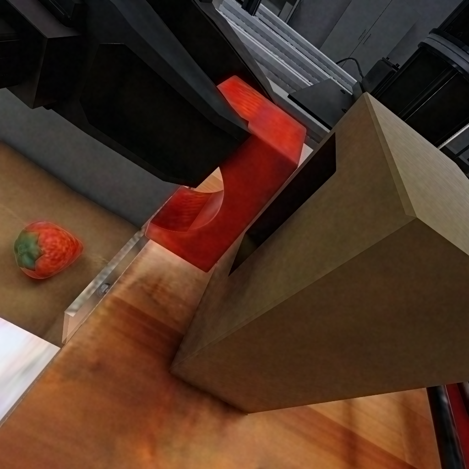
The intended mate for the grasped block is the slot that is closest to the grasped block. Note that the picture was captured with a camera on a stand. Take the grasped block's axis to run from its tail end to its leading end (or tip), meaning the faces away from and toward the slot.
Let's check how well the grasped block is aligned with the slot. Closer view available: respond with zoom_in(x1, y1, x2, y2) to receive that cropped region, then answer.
zoom_in(150, 110, 410, 370)
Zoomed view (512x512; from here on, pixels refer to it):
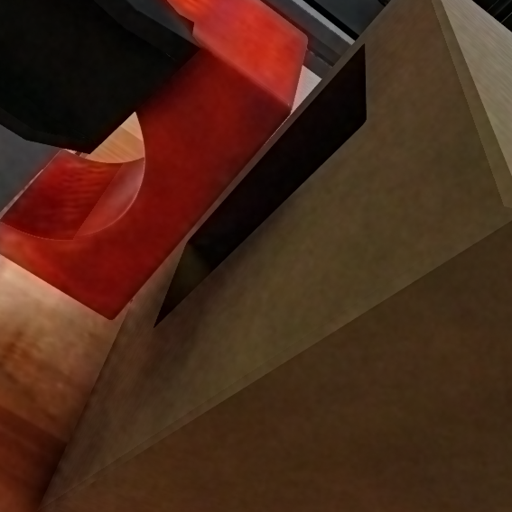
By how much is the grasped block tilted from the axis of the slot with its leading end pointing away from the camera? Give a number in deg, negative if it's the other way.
-1
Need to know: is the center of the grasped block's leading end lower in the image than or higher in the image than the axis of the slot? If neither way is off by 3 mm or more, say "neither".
Lower
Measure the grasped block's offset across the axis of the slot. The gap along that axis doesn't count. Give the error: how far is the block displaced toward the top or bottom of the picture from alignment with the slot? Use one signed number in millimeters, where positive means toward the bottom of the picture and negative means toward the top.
+4.0 mm
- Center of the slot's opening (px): [247, 201]
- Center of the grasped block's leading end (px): [201, 195]
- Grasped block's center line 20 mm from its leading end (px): [111, 137]
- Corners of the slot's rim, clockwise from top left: [364, 42], [366, 121], [152, 329], [186, 241]
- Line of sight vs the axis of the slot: 76 degrees
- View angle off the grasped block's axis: 82 degrees
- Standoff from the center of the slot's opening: 8.2 mm
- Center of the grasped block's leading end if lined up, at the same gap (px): [212, 178]
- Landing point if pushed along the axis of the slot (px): [236, 218]
